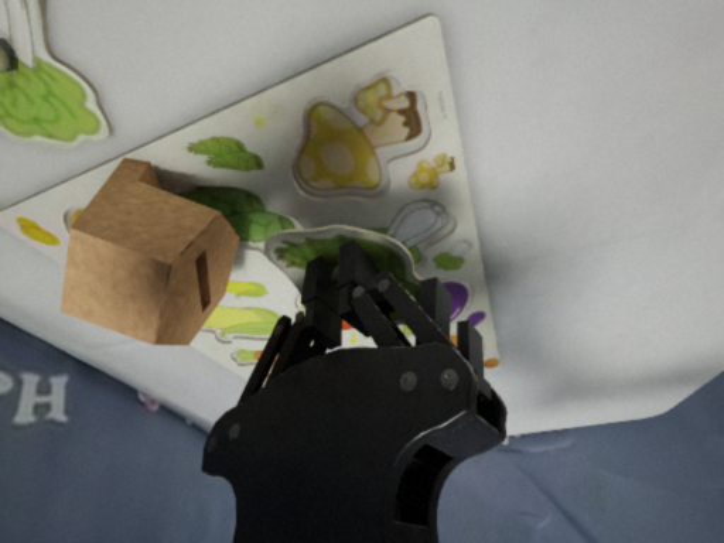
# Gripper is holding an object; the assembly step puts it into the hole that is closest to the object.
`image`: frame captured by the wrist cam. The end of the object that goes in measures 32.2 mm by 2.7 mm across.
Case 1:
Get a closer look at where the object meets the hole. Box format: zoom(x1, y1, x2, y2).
zoom(90, 70, 380, 360)
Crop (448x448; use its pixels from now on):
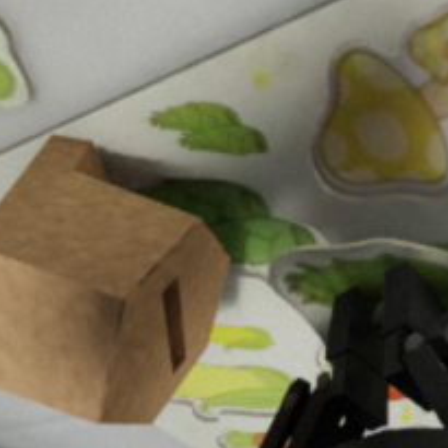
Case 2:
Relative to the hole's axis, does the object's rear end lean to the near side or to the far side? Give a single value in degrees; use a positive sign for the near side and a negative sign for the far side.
2.1
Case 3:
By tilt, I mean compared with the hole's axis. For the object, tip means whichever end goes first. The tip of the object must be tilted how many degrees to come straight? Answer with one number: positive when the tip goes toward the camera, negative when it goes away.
+2.1°
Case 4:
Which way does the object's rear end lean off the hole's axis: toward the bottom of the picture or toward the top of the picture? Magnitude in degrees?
1.4° down
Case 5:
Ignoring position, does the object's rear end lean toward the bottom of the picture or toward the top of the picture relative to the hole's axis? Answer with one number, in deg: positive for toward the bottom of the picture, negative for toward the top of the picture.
1.4
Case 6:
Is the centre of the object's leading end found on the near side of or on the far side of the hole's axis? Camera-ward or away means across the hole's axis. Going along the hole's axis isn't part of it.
Near side
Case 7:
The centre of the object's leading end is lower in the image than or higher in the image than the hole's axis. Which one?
Higher
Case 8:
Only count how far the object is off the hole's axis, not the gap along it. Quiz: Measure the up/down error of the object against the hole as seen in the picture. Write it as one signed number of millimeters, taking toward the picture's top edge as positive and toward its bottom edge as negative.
+24.8 mm
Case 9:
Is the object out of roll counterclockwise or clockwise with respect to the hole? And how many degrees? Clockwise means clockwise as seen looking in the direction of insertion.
14.1° clockwise
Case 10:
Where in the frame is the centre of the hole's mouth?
(175, 328)
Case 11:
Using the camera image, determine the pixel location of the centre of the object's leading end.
(270, 268)
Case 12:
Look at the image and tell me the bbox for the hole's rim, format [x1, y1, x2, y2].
[162, 274, 186, 375]
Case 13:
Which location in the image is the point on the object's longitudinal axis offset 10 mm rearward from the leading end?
(303, 281)
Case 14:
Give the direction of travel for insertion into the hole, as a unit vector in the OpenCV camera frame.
[-0.94, -0.35, -0.02]
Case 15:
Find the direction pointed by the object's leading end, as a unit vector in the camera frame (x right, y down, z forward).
[-0.93, -0.37, 0.02]
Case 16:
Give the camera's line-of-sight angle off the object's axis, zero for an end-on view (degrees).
72.7
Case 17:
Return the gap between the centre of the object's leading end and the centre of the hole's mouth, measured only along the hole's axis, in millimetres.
19.5
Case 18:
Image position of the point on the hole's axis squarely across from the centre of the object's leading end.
(241, 352)
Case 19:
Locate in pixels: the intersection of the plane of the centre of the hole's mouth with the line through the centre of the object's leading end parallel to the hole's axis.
(204, 243)
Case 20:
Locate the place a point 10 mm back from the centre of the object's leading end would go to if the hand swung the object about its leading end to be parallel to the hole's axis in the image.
(304, 281)
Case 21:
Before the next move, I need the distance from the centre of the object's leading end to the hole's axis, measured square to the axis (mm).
25.3
